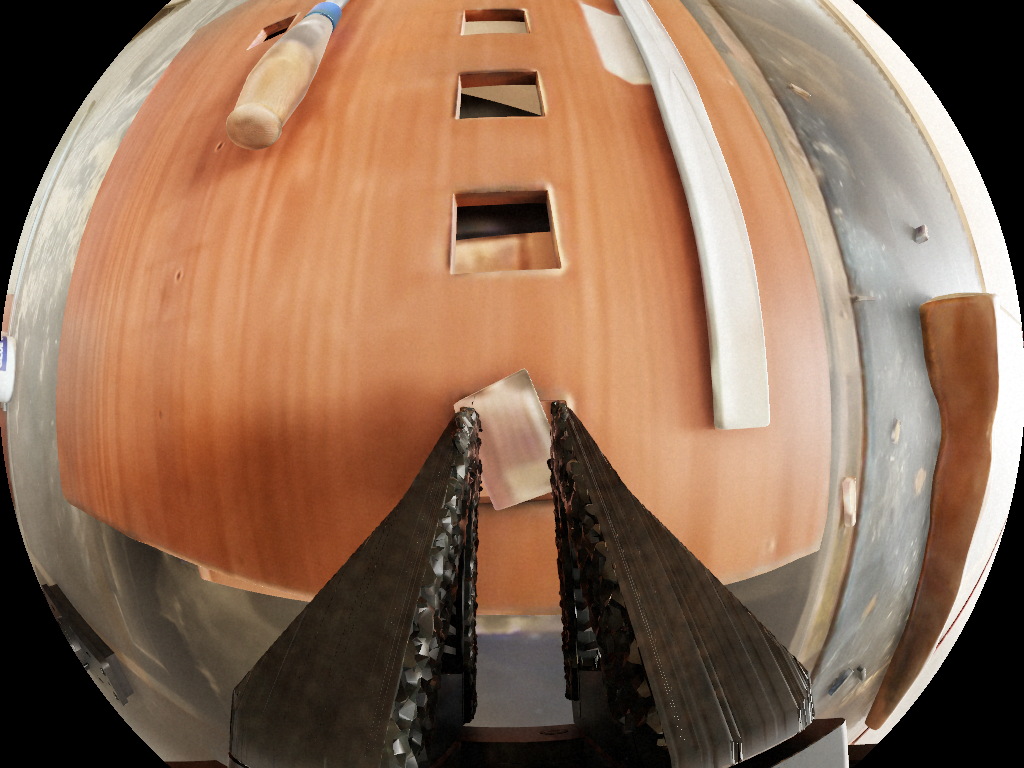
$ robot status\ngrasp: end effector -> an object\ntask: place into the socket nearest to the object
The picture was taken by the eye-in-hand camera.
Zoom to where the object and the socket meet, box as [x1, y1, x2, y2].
[370, 300, 630, 560]
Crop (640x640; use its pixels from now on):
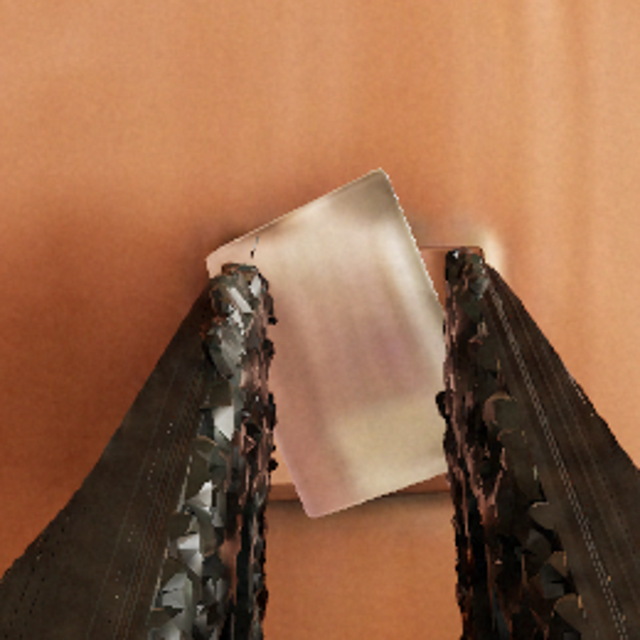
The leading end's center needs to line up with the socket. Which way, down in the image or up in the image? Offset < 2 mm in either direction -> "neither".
down
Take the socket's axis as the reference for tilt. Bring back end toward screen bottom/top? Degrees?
Toward screen top, 7°
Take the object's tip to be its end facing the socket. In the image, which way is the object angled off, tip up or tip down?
Tip up
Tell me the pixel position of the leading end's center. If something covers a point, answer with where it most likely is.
[347, 342]
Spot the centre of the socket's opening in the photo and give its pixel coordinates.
[349, 374]
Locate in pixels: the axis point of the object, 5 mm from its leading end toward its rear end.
[346, 352]
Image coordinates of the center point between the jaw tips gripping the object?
[354, 300]
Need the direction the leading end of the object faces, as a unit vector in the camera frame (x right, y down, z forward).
[0.01, -0.06, 1.00]
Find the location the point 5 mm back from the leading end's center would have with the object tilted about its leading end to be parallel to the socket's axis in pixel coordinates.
[347, 346]
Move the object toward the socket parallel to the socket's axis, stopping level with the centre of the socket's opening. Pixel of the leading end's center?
[346, 337]
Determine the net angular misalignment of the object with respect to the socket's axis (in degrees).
7°
